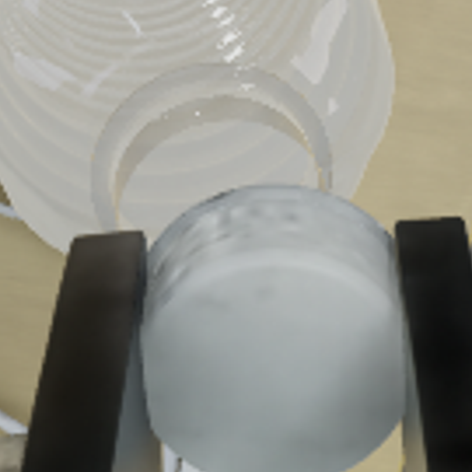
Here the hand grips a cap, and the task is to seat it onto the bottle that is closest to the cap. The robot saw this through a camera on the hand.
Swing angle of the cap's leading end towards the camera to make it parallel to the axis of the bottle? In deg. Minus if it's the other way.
2

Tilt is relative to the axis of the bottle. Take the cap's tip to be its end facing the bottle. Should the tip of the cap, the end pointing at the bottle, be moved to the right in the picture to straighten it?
No

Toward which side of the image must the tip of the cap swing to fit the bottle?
Left

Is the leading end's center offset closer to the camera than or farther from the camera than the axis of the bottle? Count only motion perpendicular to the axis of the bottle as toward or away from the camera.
closer
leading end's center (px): [274, 309]
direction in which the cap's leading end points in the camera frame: [-0.05, -0.38, 0.92]
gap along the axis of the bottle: 31.7 mm
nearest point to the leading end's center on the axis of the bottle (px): [256, 326]
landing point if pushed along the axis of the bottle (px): [231, 176]
